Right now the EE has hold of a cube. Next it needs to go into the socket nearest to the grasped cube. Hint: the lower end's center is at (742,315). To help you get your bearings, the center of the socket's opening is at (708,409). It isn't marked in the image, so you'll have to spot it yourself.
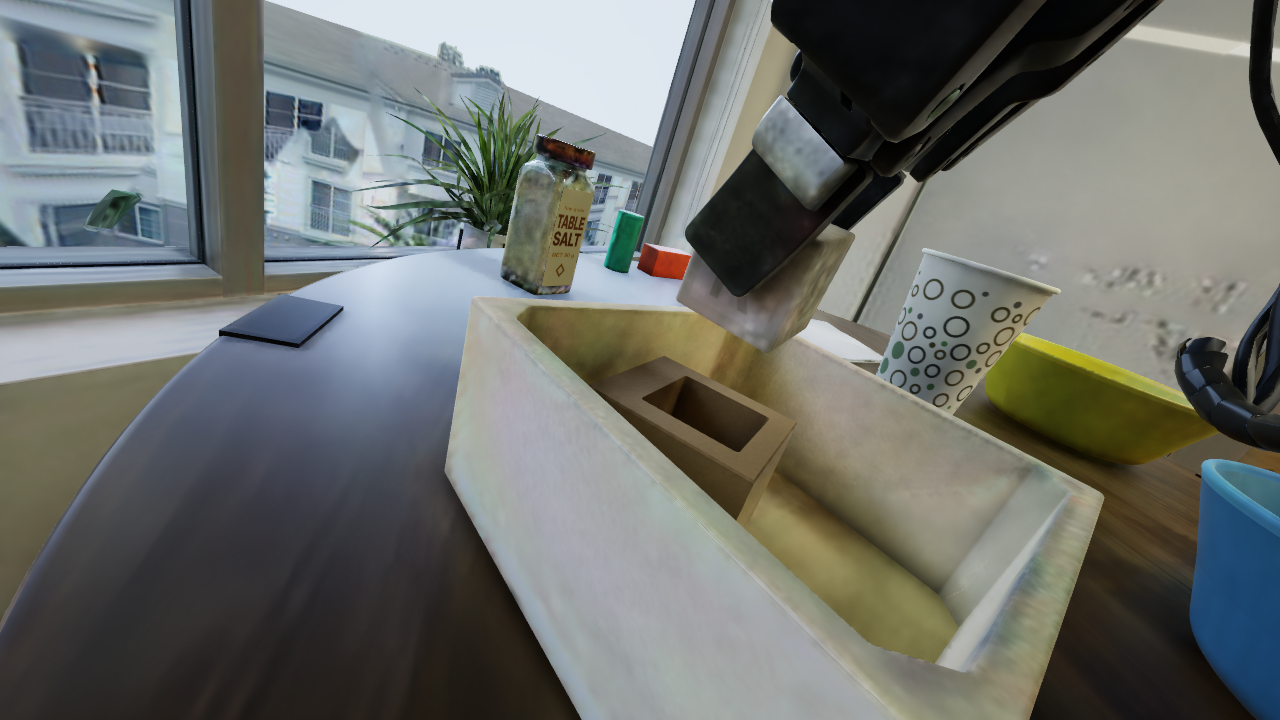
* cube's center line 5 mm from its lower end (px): (749,300)
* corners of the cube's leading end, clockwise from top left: (673,300), (722,284), (805,329), (767,356)
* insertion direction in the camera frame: [-0.29, 0.89, 0.36]
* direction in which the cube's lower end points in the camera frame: [-0.28, 0.81, 0.51]
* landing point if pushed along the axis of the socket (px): (706,406)

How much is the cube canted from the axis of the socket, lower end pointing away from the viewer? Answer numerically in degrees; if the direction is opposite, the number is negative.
9

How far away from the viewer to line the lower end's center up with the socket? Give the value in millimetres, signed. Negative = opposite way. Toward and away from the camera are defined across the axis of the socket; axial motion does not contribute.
-1.2

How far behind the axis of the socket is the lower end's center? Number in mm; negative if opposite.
1.2

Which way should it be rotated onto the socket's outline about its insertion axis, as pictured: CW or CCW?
CCW

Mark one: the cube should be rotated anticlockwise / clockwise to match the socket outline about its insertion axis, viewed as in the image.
anticlockwise

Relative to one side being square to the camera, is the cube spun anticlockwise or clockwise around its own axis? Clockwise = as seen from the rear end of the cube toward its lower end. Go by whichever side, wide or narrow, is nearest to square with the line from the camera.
clockwise

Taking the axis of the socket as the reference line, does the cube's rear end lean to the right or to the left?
right

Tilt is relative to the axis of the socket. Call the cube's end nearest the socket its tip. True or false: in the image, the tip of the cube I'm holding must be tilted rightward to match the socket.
True

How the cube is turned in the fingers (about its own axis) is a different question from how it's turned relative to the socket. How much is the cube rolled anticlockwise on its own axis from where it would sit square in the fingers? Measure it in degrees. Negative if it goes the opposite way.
0
